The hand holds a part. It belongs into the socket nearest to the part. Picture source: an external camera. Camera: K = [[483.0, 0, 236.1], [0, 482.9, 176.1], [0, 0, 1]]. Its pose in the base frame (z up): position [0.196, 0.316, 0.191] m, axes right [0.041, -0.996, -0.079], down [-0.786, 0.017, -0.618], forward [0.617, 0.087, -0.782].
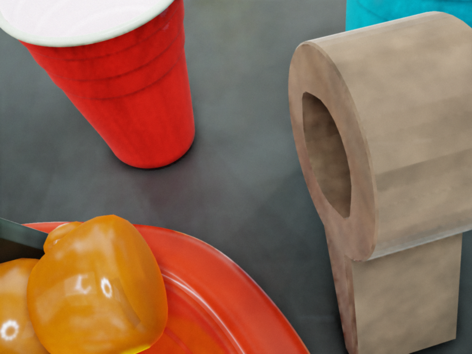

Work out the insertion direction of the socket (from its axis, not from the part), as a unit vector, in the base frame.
[0.31, -0.95, 0.00]
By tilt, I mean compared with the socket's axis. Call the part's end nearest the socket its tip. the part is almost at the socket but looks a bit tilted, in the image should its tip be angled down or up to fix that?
its tip should be angled down.
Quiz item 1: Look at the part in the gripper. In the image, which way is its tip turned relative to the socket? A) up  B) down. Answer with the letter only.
A
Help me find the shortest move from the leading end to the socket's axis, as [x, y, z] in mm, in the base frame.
[23.1, 7.5, -3.8]
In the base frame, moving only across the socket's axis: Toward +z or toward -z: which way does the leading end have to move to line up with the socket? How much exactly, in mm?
-z, 3.8 mm
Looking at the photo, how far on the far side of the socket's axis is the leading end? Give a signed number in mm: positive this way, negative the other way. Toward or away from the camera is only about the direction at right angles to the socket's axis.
-16.8
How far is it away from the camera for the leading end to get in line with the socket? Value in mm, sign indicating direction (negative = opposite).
16.8
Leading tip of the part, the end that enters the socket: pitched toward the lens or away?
Toward the lens
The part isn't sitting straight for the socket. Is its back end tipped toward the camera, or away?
Away
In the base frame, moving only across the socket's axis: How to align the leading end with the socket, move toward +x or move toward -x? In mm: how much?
+x, 23.1 mm
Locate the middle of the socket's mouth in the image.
(324, 154)
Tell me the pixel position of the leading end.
(147, 269)
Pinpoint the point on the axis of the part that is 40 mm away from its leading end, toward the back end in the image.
(7, 330)
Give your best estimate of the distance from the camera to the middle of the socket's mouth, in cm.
15.0 cm
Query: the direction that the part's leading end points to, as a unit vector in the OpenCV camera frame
[0.91, -0.40, -0.05]
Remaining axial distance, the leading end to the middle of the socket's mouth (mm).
58.0 mm
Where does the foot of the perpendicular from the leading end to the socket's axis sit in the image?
(137, 204)
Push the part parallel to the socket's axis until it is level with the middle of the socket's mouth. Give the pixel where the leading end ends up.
(359, 209)
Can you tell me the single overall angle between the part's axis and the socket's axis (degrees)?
12°
